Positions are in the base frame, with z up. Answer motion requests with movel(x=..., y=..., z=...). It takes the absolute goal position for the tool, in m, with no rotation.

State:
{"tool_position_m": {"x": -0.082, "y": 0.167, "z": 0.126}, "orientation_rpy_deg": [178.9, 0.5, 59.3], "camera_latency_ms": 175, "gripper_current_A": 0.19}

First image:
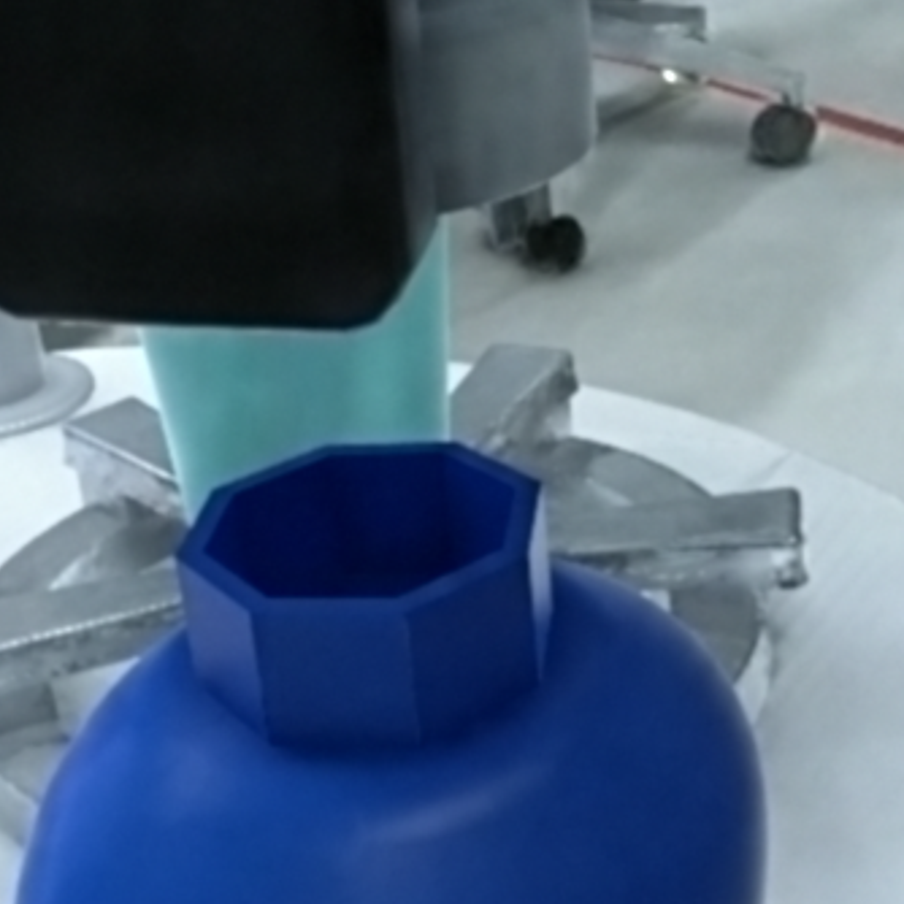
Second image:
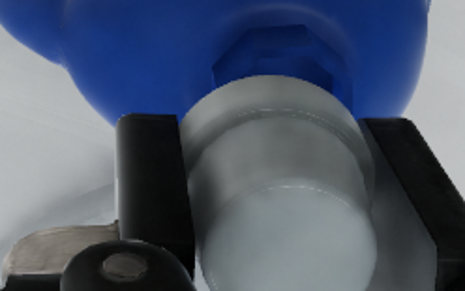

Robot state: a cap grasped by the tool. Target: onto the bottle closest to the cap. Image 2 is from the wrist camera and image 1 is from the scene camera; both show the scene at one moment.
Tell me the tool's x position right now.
-0.082
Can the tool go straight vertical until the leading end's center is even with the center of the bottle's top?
movel(x=-0.082, y=0.167, z=0.108)
